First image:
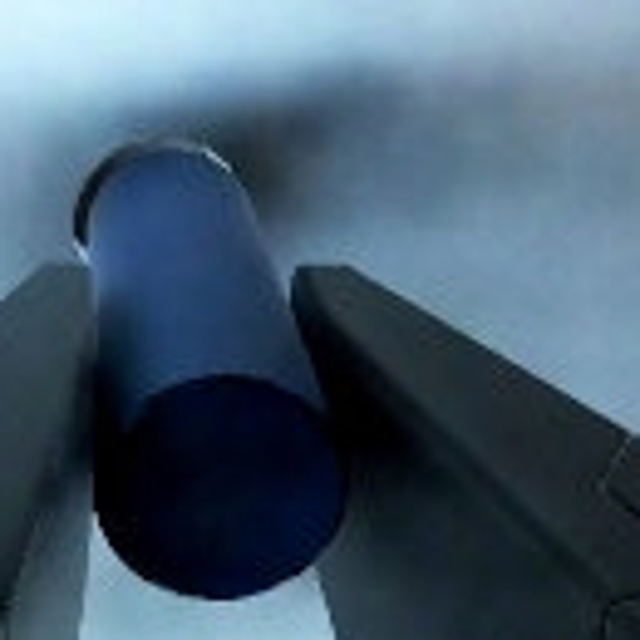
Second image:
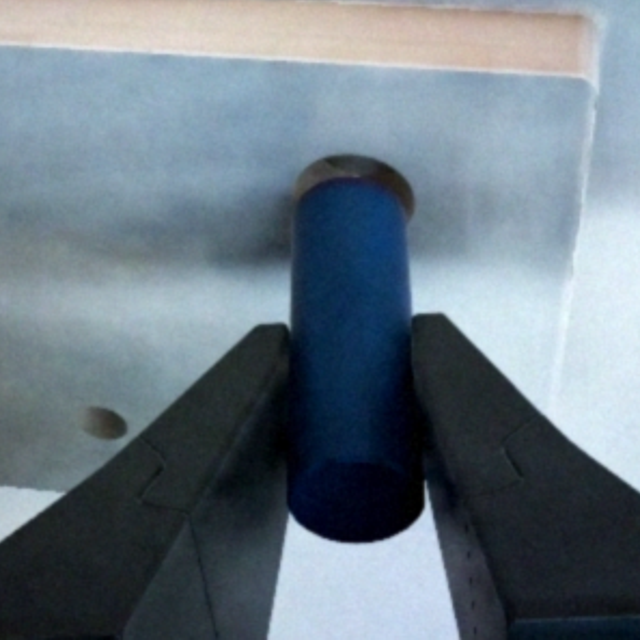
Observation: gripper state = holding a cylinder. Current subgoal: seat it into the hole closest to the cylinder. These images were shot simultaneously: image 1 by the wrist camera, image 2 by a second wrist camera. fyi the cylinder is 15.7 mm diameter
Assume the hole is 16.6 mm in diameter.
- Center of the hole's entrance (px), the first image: (160, 223)
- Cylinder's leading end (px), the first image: (170, 228)
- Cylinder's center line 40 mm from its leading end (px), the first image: (208, 426)
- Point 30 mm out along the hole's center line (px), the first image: (238, 330)
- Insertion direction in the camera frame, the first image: [-0.15, -0.25, 0.96]
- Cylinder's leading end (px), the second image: (348, 218)
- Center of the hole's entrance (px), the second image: (353, 199)
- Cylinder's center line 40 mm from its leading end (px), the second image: (354, 442)
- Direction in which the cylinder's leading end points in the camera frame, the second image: [0.05, -0.65, 0.75]
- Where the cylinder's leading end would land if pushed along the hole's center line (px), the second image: (351, 202)
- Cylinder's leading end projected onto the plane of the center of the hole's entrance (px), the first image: (164, 219)
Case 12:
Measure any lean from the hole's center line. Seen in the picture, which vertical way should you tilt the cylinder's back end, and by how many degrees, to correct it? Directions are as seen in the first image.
Up, 3.3°
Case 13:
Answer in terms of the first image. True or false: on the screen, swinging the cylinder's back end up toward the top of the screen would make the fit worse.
False
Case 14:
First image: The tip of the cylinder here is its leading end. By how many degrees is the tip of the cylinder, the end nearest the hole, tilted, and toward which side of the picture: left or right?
7.9° to the right
